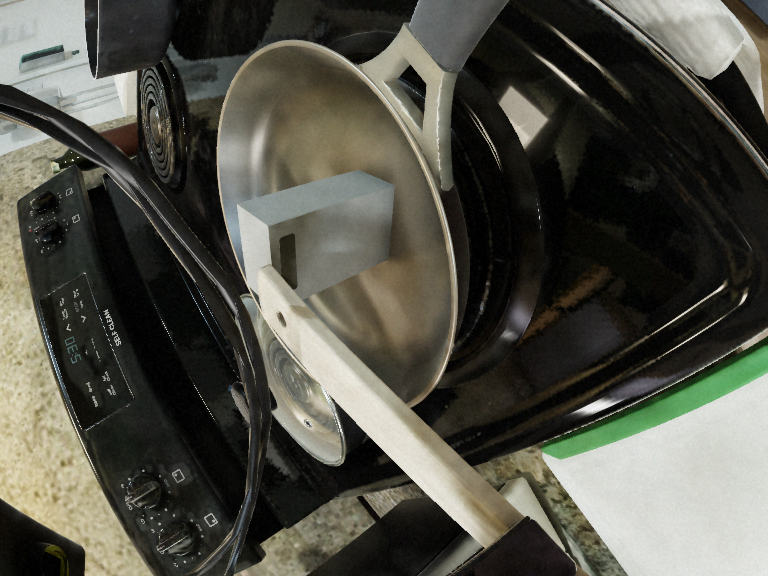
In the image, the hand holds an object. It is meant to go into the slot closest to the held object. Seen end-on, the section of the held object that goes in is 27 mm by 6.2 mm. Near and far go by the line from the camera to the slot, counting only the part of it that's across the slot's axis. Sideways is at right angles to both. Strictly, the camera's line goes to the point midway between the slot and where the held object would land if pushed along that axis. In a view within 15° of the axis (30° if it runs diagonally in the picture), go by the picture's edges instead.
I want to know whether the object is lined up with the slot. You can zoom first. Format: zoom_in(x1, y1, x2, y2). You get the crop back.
zoom_in(160, 140, 450, 430)
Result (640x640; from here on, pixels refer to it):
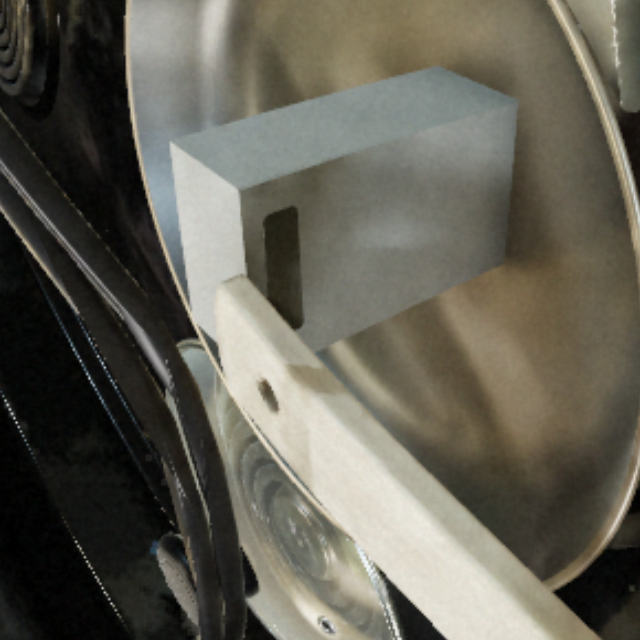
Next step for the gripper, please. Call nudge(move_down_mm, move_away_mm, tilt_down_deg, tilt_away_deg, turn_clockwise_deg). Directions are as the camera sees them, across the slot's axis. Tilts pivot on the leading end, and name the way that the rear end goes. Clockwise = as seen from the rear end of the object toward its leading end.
nudge(-14.4, 4.5, -6, -2, 1)
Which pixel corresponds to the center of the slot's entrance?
(283, 274)
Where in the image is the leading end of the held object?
(227, 323)
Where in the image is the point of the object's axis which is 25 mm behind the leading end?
(293, 401)
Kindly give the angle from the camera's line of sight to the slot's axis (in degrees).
44
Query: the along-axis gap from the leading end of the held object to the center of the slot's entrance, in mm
1.2
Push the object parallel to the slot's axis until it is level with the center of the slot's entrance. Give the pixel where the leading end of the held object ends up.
(224, 320)
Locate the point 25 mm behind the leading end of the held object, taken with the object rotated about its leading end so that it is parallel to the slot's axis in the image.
(300, 389)
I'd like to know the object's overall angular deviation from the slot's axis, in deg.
6
